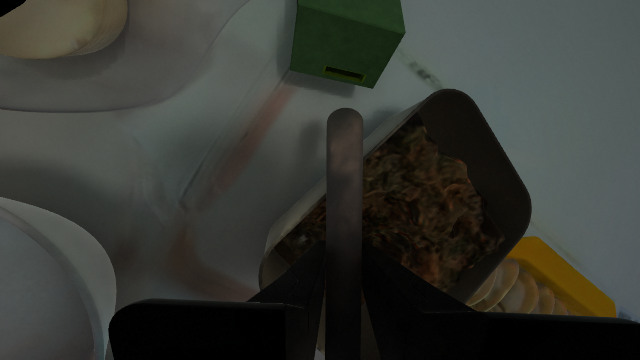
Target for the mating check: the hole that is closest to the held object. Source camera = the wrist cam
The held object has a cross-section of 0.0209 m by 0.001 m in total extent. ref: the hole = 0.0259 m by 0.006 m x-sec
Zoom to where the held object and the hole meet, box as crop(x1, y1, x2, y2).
crop(250, 40, 490, 280)
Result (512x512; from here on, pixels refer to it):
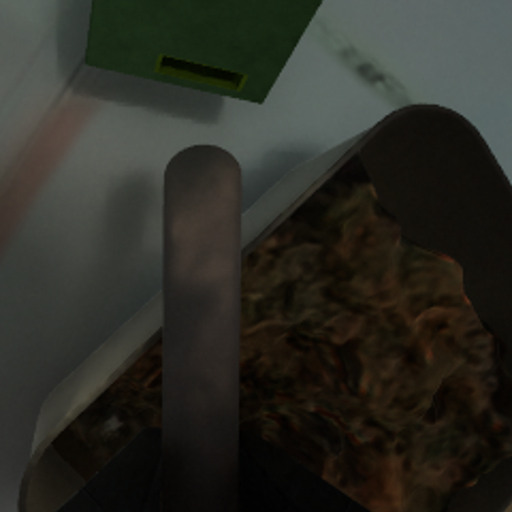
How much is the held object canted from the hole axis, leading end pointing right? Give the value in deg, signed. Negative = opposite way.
0
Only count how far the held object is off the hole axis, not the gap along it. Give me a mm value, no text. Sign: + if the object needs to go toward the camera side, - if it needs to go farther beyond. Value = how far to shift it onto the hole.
-2.4
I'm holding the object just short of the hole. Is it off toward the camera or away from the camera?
It's off toward the camera.
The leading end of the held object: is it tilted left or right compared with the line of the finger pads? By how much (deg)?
1° right
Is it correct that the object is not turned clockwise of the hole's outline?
Yes
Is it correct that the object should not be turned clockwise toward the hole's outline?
No
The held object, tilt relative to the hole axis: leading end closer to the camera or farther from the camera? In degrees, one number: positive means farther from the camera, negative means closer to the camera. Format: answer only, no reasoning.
-1
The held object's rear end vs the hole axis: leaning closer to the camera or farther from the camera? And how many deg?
1° farther
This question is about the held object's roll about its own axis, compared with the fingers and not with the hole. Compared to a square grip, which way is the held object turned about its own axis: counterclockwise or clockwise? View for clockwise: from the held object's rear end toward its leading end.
Counterclockwise
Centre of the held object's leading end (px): (202,145)
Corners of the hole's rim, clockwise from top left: (162,55), (244,74), (236,89), (158,72)
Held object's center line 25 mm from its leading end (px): (202,223)
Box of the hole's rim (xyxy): [158, 55, 244, 89]
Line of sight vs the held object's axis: 50°
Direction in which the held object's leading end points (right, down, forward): [0.05, -0.92, 0.38]
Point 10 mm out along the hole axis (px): (201,97)
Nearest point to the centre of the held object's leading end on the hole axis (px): (201,151)
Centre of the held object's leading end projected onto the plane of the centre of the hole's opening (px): (202,66)
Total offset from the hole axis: 2.5 mm
